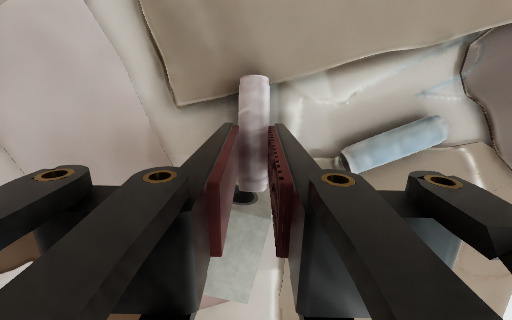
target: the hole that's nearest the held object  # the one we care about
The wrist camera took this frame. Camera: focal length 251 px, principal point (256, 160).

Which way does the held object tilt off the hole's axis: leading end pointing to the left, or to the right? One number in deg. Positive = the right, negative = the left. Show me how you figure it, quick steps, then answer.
Leading end at (252, 189)
50 mm back along its center line: (254, 88)
If it were straight, that would be at (277, 88)
The difference has a component of 22.5 px to the left
At about 2.17 px/mm, that's 22.5 / 2.17 = 10.4 mm
Its tail end leans asin(10.4 / 50) = 12° that way, so its leading end points to the right
So: 12

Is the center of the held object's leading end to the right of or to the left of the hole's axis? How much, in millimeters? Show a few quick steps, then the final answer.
Leading end at (252, 189), hole at (238, 193)
Gap along the axis ≈ 3.9 mm
Pushed straight in, it lands at (251, 196)
Its miss has a component of 13.2 px to the right
Scale that way ≈ 1.99 px/mm
Offset = 13.2 / 1.99 = 6.6 mm
So: 6.6 mm right

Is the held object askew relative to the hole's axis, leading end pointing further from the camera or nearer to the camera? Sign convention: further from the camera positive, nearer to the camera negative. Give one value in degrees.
-17

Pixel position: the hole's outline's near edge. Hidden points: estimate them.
(235, 202)

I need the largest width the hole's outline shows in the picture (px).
34

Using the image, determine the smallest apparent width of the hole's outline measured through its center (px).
16

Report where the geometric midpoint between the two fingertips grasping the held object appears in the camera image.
(253, 147)

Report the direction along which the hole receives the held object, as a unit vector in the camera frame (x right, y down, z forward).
[-0.22, 0.92, 0.34]

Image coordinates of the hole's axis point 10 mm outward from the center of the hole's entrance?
(242, 176)

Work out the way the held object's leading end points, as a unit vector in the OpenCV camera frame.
[-0.02, 1.00, 0.04]
